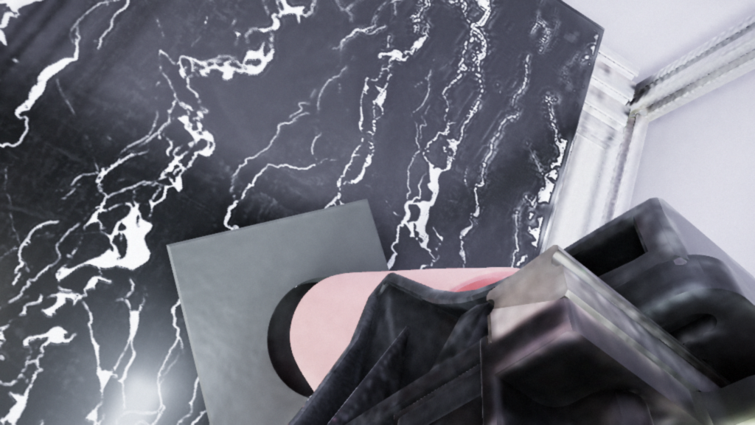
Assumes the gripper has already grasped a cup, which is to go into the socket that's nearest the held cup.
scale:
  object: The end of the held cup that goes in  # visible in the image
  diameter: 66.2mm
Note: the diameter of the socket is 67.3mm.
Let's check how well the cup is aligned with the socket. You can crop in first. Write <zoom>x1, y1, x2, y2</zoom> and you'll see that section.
<zoom>210, 165, 470, 425</zoom>
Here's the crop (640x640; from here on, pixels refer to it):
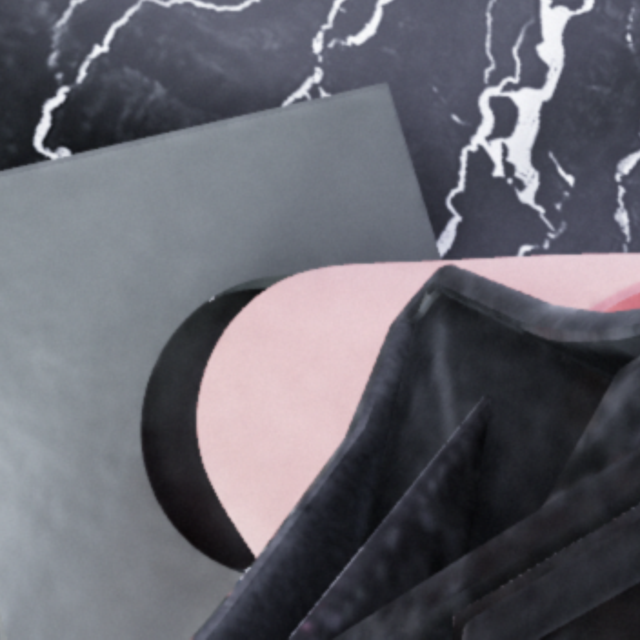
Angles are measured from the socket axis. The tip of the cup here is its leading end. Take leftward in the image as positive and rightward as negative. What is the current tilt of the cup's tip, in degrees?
7.3°
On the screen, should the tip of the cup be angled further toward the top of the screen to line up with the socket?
No
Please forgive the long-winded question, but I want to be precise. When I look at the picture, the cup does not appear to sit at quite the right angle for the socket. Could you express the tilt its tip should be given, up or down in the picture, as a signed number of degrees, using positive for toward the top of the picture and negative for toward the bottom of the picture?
-12.9°
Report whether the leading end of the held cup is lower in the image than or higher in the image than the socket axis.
higher
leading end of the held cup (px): (331, 405)
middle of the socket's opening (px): (290, 422)
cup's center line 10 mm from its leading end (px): (349, 415)
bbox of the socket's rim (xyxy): [140, 275, 429, 578]
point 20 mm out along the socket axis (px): (312, 420)
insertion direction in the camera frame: [-0.32, 0.24, 0.92]
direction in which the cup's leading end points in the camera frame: [-0.43, 0.01, 0.90]
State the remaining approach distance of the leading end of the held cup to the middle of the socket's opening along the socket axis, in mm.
Can't tell exactly when looking along the axis: roughly 0 to 28 mm. A side view would settle it.
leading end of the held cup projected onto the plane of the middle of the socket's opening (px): (309, 409)
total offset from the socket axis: 5.3 mm
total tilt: 14.9°
